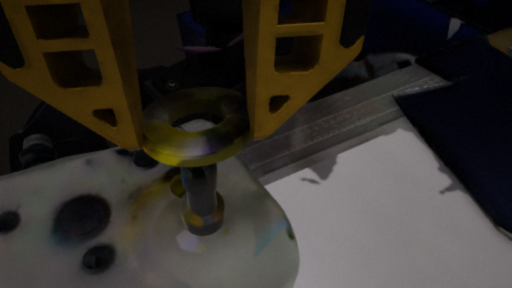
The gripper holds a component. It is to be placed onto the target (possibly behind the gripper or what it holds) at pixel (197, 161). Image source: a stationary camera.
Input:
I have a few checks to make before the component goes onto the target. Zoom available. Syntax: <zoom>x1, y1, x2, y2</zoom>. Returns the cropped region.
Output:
<zoom>110, 70, 280, 240</zoom>
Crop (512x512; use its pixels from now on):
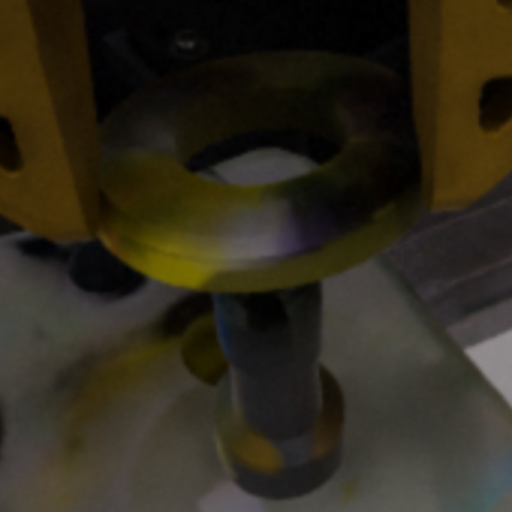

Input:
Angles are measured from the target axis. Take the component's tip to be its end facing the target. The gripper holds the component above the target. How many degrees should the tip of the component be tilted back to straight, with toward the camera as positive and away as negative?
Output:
-11.4°

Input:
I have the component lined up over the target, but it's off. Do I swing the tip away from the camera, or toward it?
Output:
Away from the camera.

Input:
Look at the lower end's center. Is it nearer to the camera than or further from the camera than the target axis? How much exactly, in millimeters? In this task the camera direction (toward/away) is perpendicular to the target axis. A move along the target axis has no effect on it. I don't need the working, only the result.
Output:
Further, 5 mm

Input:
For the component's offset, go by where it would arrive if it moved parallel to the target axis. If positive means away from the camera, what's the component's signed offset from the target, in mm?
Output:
+5 mm

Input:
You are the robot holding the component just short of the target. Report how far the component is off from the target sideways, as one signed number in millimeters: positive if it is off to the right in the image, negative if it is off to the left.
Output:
+1 mm

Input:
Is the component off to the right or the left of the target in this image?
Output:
The right

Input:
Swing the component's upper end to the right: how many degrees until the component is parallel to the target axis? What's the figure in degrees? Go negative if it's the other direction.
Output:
0.0
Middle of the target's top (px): [264, 276]
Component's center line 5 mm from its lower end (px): [266, 138]
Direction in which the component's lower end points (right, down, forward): [0.00, 0.80, 0.60]
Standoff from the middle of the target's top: 9 mm
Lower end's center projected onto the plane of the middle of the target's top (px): [275, 236]
